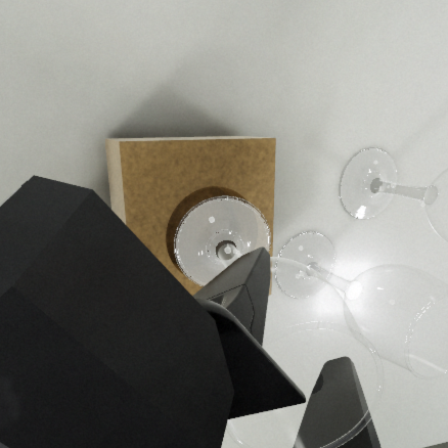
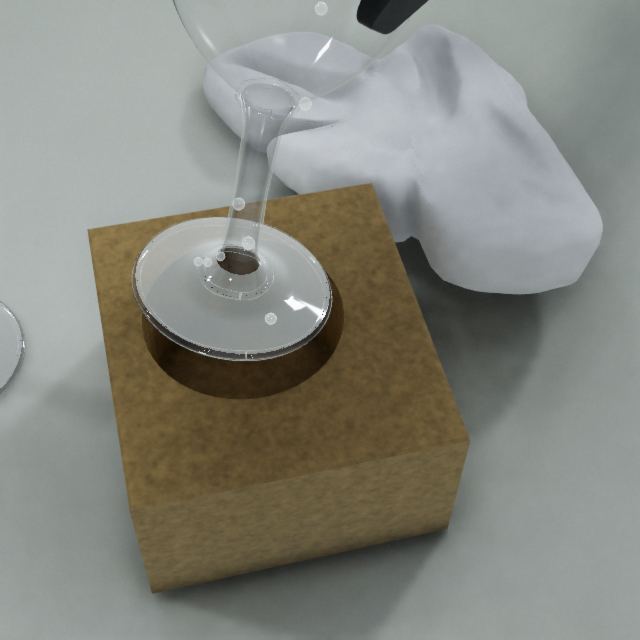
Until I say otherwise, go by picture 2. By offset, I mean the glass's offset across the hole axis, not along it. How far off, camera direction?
2.4 mm too far from the camera.
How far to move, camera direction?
2.4 mm toward the camera.
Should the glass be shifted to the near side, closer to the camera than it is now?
Yes
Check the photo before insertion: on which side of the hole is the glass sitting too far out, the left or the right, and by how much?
The left, 2.5 mm
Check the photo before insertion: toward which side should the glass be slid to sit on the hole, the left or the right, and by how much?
The right, 2.5 mm
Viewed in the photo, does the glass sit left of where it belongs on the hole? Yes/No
Yes
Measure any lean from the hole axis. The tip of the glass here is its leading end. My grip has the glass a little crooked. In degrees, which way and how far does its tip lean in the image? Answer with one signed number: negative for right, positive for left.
11°
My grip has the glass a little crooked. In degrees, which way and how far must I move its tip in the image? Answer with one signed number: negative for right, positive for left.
-11°
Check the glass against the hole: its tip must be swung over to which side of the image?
Right
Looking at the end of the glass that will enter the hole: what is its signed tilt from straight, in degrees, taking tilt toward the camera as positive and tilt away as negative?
7°
